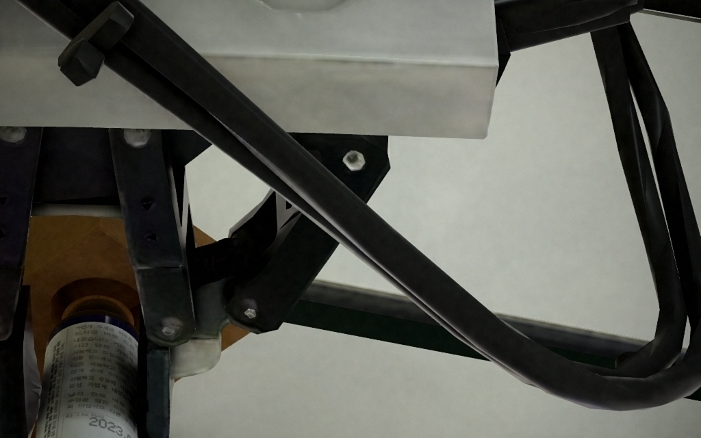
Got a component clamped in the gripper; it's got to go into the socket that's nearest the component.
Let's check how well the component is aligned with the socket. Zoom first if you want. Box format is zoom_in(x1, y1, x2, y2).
zoom_in(0, 180, 250, 430)
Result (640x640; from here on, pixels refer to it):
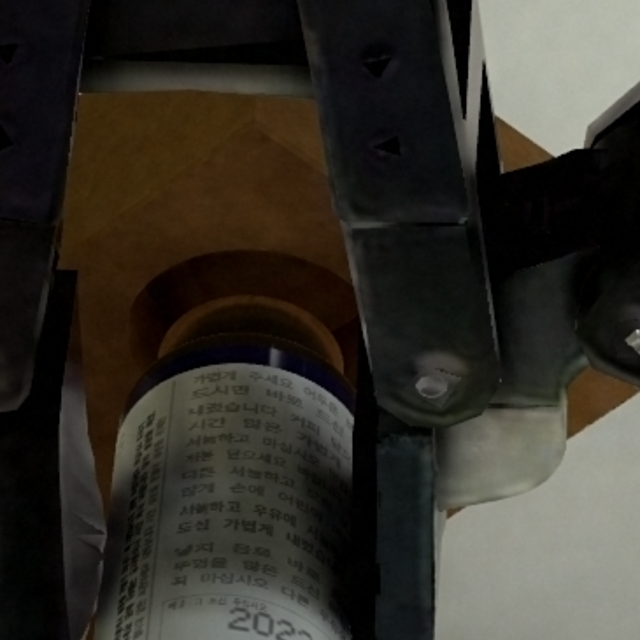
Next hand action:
Tilt the component's back end 8 degrees away from the camera, pivoting on its leading end. Move the component 1 mm away from the camera. Then guide it straight in.
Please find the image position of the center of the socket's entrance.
(253, 336)
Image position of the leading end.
(250, 367)
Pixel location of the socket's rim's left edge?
(126, 326)
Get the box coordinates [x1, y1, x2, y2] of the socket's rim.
[127, 249, 379, 420]
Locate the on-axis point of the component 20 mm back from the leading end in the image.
(238, 501)
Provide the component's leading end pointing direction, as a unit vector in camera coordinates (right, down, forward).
[-0.03, -0.60, 0.80]
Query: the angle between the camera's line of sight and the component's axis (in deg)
40
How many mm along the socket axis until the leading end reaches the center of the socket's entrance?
5 mm
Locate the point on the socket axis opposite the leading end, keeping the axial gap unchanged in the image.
(250, 371)
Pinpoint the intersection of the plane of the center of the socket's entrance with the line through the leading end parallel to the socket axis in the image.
(253, 332)
